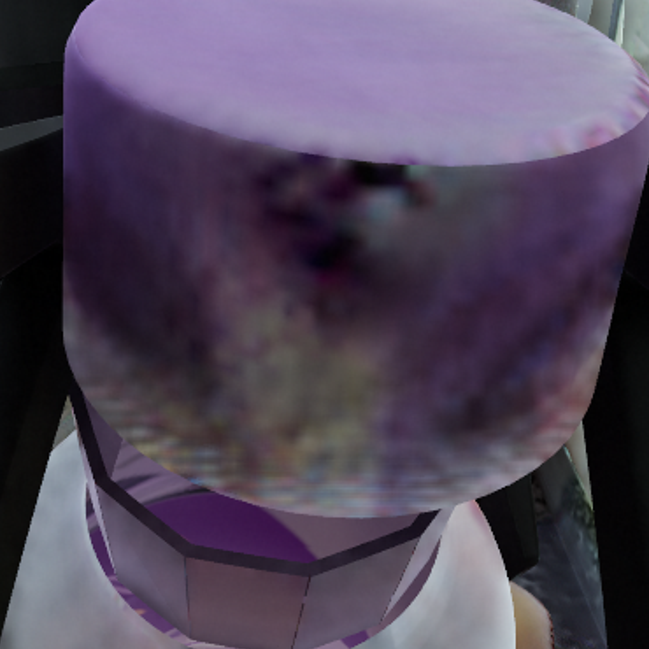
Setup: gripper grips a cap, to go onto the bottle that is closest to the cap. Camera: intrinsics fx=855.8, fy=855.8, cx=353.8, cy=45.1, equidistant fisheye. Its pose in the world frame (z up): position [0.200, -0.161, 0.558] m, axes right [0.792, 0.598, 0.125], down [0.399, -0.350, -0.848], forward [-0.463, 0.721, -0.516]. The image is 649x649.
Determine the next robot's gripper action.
Tilt the cap's top 13 degrees towards the camera, pivoting on its bottom. Move the cap 4.2 mm left. Then push it straight on.

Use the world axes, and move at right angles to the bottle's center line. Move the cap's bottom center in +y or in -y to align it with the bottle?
-y

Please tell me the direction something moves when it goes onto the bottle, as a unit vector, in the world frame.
[0.00, 0.00, -1.00]

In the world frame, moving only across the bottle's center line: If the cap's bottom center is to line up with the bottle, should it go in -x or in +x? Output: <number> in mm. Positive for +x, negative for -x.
-3.5

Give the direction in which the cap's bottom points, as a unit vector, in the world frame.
[0.15, -0.17, -0.98]

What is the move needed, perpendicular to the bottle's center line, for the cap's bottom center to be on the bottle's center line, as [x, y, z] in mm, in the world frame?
[-3.5, -2.2, 0.0]

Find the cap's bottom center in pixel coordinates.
(333, 317)

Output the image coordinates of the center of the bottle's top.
(279, 387)

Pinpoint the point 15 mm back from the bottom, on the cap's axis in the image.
(350, 174)

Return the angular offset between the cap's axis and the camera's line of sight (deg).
53

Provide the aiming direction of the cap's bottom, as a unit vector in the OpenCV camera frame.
[-0.11, 0.94, 0.32]

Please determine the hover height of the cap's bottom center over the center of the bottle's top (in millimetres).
12.3

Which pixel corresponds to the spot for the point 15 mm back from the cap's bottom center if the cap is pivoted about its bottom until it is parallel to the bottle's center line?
(353, 197)

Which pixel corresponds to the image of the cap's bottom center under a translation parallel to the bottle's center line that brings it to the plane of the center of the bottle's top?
(320, 393)
